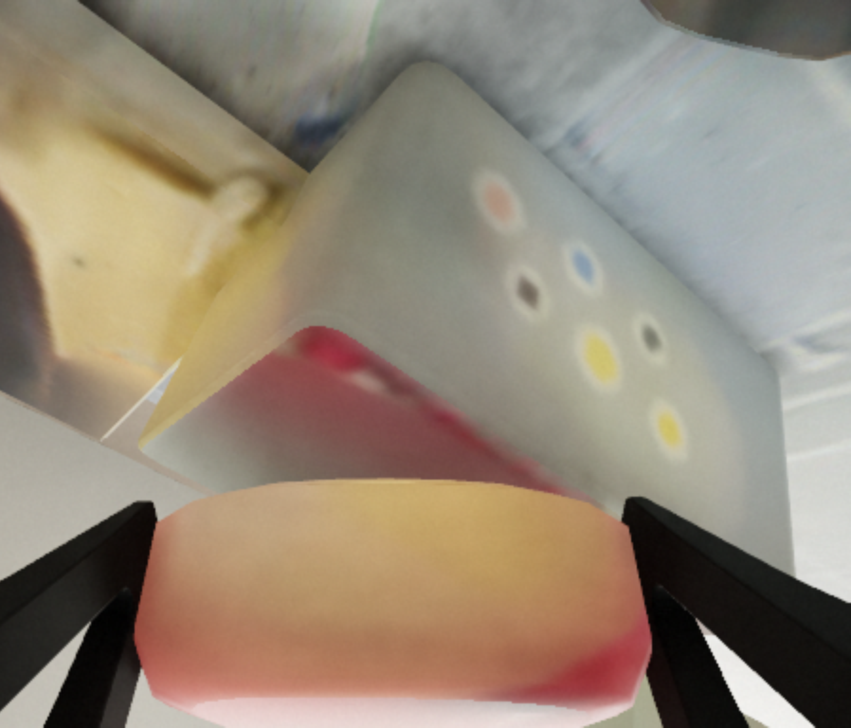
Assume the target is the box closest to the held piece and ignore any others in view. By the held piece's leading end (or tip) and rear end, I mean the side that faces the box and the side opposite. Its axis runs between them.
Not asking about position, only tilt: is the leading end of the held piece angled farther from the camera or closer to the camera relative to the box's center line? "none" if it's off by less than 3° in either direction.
none
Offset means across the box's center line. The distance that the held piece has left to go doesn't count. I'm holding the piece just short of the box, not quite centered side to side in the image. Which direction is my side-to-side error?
Leftward.
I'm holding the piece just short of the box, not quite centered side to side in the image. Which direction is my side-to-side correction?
Rightward.
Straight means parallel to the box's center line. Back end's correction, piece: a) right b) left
b
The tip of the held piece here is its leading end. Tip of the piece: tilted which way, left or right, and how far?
15° to the left
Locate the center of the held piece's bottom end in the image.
(389, 595)
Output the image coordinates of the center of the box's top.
(441, 536)
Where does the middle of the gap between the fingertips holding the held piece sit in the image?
(387, 526)
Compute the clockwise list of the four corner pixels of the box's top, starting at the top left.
(127, 449), (315, 303), (814, 639), (494, 634)
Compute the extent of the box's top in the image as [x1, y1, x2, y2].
[127, 303, 814, 639]
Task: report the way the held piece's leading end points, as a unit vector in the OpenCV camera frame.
[0.02, -0.83, 0.55]
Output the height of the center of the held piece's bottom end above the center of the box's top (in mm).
17.2 mm
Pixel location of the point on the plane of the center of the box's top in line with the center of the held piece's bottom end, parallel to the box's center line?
(407, 527)
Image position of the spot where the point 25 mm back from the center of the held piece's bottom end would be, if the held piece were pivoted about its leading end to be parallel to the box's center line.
(359, 709)
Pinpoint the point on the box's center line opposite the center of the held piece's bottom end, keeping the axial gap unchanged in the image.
(425, 605)
